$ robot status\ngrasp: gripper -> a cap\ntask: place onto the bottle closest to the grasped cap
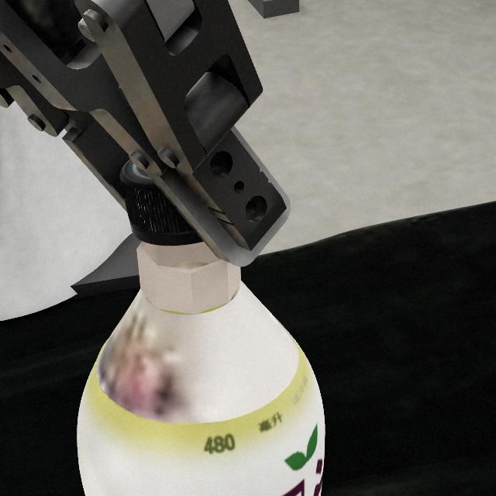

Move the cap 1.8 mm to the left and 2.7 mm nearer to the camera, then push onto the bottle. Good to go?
Not yet. Swing the cap's top 7° to the right and 8° nearer to the camera, pivoting on its leading end. Then make that move, and push it straight on.
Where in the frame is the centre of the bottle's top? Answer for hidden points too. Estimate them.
[187, 244]
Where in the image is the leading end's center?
[192, 217]
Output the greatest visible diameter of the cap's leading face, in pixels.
125 px
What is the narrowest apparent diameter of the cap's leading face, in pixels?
50 px
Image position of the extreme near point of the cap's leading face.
[194, 244]
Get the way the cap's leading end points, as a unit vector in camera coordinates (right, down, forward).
[0.17, 0.89, 0.43]
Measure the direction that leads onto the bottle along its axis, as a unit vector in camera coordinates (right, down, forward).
[0.04, 0.83, 0.55]
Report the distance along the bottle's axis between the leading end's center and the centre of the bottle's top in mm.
6.3 mm
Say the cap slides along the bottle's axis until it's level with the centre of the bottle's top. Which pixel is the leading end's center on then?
[194, 238]
